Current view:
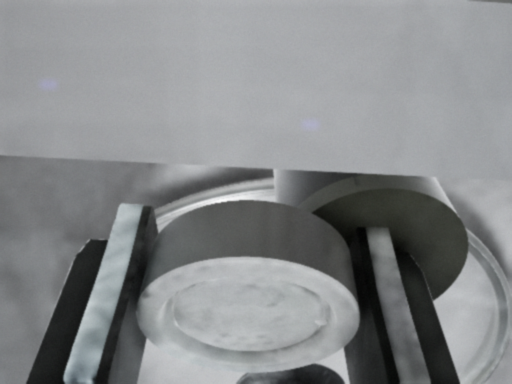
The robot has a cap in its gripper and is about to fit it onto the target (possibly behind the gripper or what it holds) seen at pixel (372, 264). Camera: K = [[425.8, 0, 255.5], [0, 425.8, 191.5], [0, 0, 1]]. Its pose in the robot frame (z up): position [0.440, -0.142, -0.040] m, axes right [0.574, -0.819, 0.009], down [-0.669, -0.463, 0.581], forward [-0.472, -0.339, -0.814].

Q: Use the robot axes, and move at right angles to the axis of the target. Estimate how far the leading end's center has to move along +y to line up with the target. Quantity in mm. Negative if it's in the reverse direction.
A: -23.4
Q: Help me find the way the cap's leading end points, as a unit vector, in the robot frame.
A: [0.14, 0.07, -0.99]
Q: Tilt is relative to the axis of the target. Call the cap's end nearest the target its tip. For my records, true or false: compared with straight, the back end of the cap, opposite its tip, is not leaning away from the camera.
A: False
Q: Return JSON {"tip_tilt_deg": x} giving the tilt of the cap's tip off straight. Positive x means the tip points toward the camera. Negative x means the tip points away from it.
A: {"tip_tilt_deg": 9}
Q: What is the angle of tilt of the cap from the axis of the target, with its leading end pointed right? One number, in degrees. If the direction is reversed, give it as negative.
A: 3
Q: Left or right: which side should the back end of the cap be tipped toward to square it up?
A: Right
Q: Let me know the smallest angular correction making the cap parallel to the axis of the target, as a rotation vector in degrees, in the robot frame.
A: [-4, 8, 0]
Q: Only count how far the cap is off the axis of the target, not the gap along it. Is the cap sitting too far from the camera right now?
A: No
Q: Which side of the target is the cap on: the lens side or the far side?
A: the lens side
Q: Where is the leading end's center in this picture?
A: (250, 268)
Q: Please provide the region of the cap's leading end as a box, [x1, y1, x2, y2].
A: [149, 200, 350, 318]
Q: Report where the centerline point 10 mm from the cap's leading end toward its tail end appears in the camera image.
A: (249, 313)
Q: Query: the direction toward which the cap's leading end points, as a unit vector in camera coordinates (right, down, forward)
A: [0.01, -0.70, 0.71]
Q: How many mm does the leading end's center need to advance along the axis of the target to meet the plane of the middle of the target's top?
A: 4.1 mm
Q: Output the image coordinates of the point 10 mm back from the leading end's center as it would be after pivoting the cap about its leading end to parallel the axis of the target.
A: (250, 308)
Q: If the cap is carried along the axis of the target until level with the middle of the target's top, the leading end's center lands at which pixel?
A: (250, 254)
